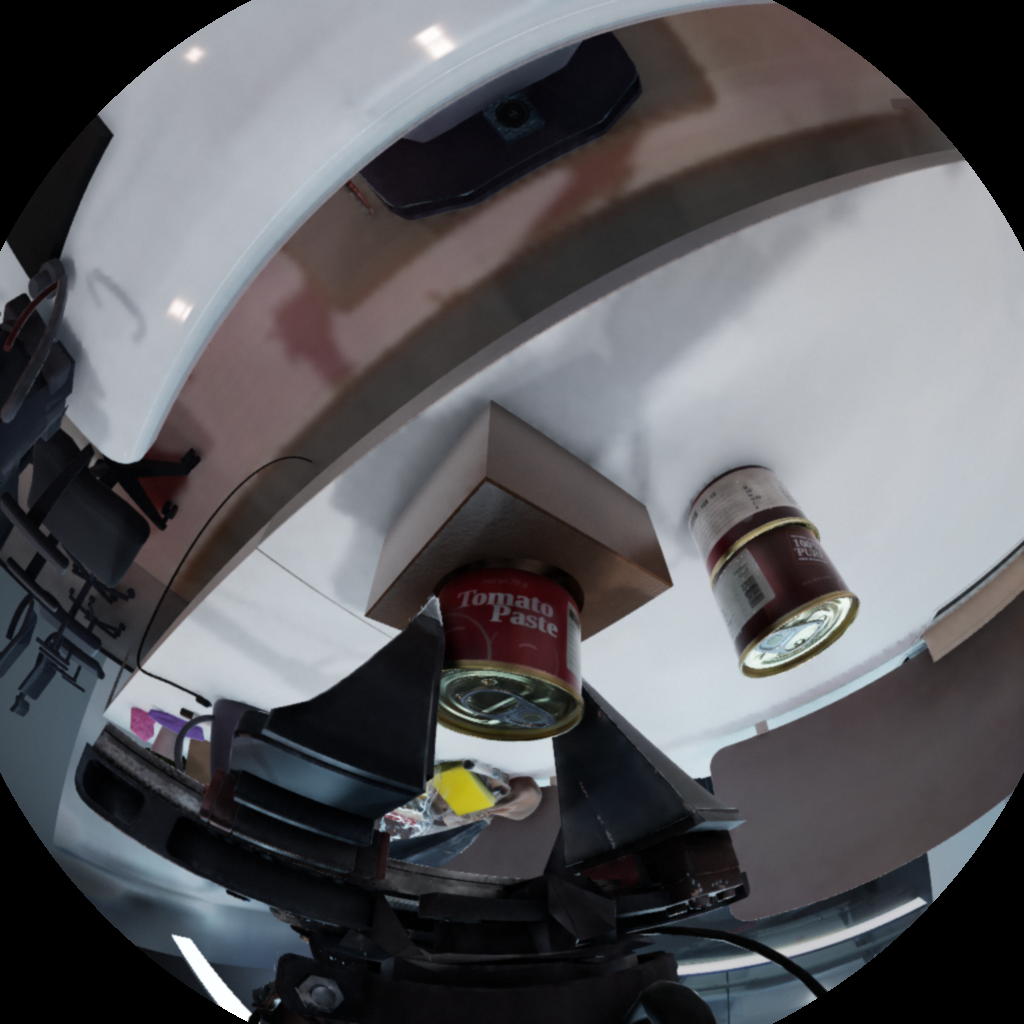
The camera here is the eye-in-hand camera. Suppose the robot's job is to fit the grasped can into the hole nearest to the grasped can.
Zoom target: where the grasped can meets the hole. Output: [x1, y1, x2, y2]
[380, 480, 640, 740]
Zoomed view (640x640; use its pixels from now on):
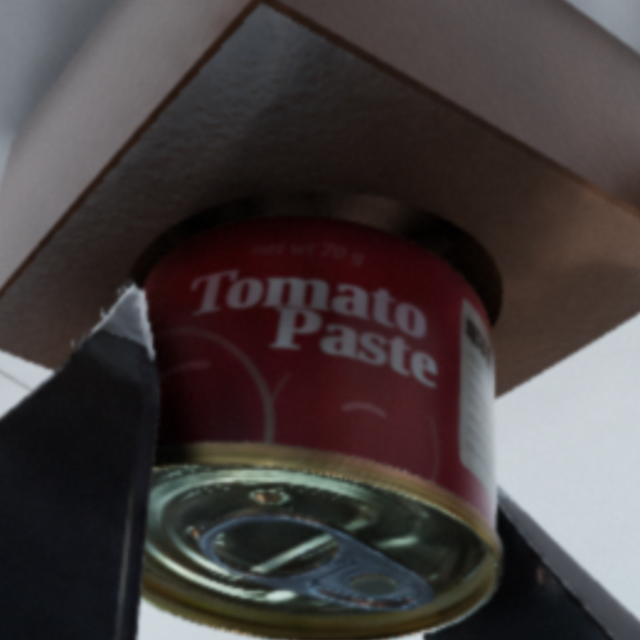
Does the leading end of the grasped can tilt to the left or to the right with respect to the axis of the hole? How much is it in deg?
right, 6°
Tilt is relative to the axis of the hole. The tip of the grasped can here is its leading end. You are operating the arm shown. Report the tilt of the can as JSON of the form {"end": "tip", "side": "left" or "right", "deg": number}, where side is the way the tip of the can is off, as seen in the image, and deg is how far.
{"end": "tip", "side": "right", "deg": 6}
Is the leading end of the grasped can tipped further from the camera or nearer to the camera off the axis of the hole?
further
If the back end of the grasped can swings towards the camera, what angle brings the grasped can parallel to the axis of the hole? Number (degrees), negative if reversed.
-6
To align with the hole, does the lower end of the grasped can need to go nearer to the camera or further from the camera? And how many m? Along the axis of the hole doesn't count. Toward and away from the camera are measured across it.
further, 0.0002 m
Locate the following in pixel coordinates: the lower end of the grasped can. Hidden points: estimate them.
(313,334)
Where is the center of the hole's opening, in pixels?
(314,312)
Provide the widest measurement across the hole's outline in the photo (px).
377 px
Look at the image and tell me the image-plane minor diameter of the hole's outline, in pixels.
209 px
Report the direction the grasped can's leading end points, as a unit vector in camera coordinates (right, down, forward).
[0.09, -0.60, 0.79]
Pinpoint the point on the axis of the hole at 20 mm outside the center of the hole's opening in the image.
(315,431)
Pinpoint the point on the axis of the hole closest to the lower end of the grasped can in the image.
(314,335)
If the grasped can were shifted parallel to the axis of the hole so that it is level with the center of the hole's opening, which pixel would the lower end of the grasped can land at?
(313,311)
